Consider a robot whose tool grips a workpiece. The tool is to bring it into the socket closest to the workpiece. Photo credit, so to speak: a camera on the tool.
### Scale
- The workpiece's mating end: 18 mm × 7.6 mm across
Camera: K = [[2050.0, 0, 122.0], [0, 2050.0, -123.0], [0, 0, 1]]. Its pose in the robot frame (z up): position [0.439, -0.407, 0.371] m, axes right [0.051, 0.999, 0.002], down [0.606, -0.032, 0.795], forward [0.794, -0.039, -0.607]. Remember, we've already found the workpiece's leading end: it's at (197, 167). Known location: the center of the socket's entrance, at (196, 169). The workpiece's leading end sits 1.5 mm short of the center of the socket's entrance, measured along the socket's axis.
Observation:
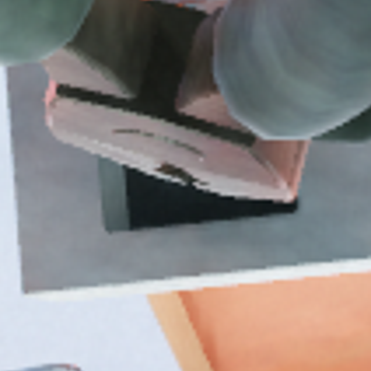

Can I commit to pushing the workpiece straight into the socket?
No. Tilt the workpiece's rear end 7 degrees to the left and 4 degrees toward the bottom of the picture, pivoting on its leading end. Turn it 21 degrees anticlockwise, as seen from its rear end. Then slide it straight in.

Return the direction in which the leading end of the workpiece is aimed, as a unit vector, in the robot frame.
[0.94, 0.03, -0.34]

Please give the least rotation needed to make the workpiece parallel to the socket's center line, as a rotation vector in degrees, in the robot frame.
[2, 4, 6]

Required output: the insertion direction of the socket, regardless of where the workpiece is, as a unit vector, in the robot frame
[0.91, 0.15, -0.40]

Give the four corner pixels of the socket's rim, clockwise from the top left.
(94, 128), (288, 105), (300, 212), (104, 233)

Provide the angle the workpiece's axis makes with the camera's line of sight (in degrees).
10 degrees

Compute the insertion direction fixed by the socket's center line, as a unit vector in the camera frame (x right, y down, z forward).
[0.20, 0.23, 0.95]

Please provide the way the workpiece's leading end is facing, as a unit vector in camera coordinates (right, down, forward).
[0.08, 0.30, 0.95]

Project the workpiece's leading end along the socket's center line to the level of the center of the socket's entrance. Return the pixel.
(199, 168)

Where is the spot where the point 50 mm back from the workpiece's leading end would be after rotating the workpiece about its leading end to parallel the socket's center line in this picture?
(107, 114)

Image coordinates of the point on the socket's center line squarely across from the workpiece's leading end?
(193, 168)
